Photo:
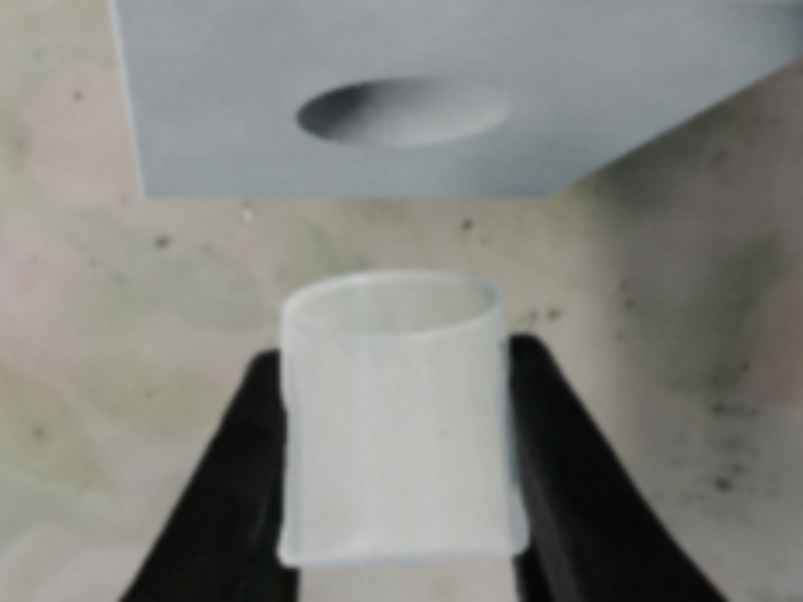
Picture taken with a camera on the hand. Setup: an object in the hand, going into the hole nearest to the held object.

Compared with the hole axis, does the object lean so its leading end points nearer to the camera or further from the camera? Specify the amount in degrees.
Further, 12 degrees

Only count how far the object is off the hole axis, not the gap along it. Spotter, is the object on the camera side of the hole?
Yes

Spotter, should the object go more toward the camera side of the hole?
No

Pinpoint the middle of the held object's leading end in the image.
(392, 305)

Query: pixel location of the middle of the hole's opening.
(404, 115)

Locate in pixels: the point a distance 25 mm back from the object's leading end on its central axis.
(404, 555)

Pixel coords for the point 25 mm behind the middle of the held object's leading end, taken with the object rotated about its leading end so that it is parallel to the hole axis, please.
(406, 551)

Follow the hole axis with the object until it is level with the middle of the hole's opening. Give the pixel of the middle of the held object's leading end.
(382, 108)
